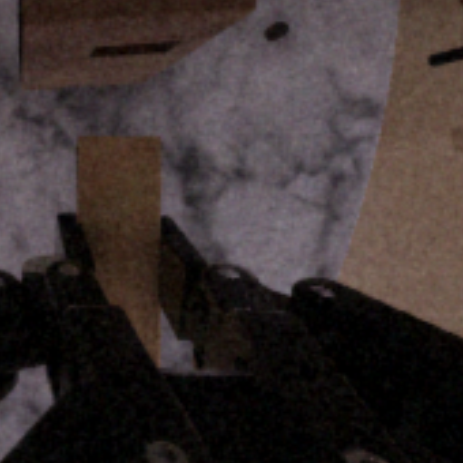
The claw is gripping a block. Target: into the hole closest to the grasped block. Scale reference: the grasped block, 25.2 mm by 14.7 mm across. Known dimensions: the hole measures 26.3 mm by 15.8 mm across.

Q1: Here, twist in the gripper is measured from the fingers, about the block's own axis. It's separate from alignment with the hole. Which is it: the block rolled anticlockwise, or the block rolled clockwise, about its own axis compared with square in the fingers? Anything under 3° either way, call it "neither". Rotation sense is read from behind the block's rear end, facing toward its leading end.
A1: Anticlockwise

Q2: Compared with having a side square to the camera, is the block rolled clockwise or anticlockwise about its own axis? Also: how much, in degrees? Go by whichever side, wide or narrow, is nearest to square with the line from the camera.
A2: 3° clockwise

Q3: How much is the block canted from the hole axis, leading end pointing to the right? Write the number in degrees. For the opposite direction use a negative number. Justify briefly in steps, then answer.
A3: Leading end at (117, 137)
50 mm back along its center line: (116, 293)
If it were straight, that would be at (128, 294)
The difference has a component of 12.1 px to the left
At about 3.24 px/mm, that's 12.1 / 3.24 = 3.7 mm
Its rear end leans asin(3.7 / 50) = 4° that way, so its leading end points to the right
=> 4

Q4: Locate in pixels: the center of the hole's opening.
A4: (132, 50)

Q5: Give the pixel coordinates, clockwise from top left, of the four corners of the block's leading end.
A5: (77, 136), (161, 136), (155, 138), (78, 137)

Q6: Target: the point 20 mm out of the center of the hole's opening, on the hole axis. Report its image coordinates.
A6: (137, 111)

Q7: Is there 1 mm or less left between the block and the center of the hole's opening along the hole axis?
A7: No

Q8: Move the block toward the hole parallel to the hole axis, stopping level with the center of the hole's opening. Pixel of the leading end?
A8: (111, 52)

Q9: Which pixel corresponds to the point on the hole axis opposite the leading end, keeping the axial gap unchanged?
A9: (139, 136)
